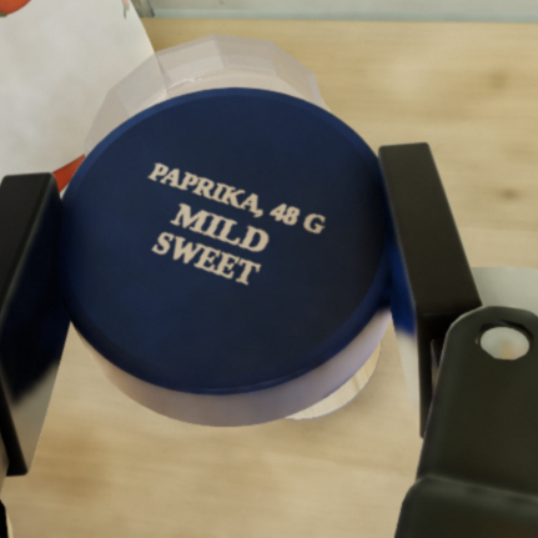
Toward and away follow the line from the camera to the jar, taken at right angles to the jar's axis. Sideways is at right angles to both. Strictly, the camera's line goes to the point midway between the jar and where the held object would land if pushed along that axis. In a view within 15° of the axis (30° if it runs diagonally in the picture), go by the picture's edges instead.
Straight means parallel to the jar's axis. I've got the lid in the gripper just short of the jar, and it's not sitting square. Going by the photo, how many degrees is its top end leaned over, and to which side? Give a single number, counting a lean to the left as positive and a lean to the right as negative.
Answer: -7.4°
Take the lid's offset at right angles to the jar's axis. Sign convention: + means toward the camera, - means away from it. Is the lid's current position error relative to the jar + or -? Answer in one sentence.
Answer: The error is +.
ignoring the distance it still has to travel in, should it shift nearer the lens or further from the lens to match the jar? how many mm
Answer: further from the lens, 28.4 mm
